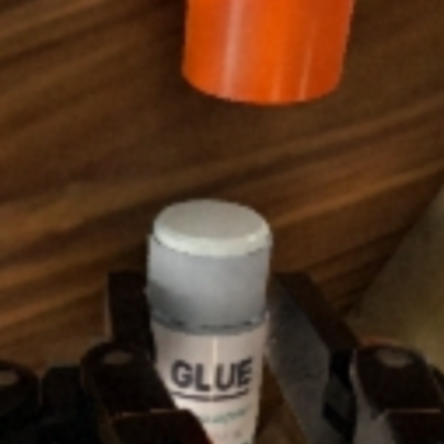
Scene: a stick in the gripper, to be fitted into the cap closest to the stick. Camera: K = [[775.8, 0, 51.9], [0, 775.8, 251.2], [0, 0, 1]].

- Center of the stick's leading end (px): (211, 218)
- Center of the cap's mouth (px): (259, 74)
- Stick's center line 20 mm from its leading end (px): (204, 304)
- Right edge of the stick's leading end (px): (269, 222)
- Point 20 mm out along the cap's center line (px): (247, 173)
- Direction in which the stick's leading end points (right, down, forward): [-0.02, -0.91, -0.42]
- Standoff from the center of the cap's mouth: 30 mm
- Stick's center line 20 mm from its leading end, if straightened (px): (203, 297)
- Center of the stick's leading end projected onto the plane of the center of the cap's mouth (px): (224, 73)
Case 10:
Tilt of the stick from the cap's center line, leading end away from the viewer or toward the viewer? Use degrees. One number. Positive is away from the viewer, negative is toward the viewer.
8
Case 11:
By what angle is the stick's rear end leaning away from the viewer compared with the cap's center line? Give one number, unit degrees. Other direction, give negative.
-8
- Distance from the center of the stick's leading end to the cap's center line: 6 mm
